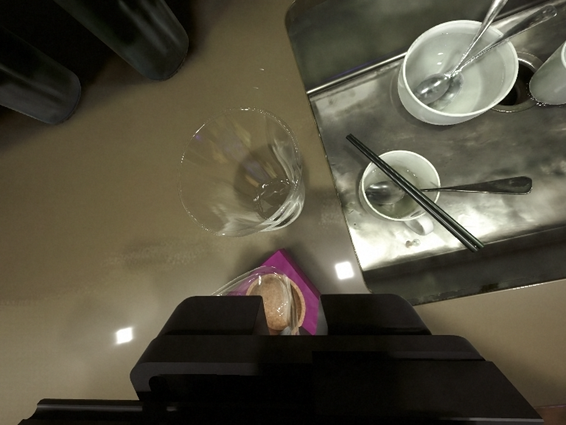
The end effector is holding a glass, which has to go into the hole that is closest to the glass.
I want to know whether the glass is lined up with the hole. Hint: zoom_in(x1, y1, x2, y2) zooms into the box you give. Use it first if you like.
zoom_in(170, 220, 350, 400)
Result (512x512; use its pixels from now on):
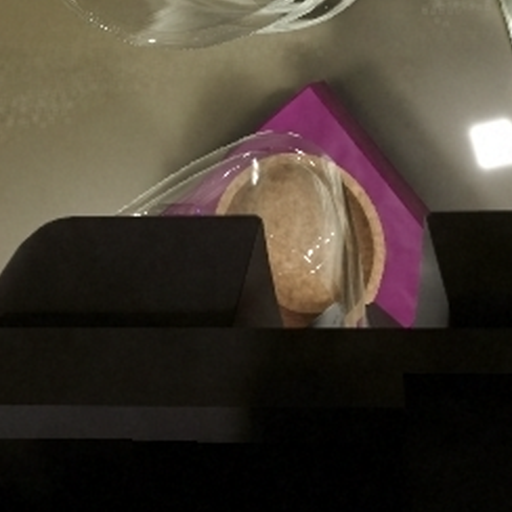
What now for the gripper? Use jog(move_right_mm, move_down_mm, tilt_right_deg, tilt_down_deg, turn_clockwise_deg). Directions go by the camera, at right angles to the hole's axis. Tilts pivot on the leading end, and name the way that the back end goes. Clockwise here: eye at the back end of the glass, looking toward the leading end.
jog(3.8, 19.5, -3, -17, 0)
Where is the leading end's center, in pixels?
(280, 190)
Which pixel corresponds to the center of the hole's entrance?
(295, 245)
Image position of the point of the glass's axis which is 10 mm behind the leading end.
(273, 206)
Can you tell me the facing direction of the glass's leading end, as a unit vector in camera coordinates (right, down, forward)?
[0.17, -0.17, 0.97]
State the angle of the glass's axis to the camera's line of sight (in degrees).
32
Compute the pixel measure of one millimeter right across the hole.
2.8
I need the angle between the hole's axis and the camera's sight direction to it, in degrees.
23
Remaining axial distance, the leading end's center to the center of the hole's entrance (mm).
6 mm
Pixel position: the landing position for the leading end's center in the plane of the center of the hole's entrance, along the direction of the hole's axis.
(285, 187)
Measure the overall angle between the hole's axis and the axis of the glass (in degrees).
17
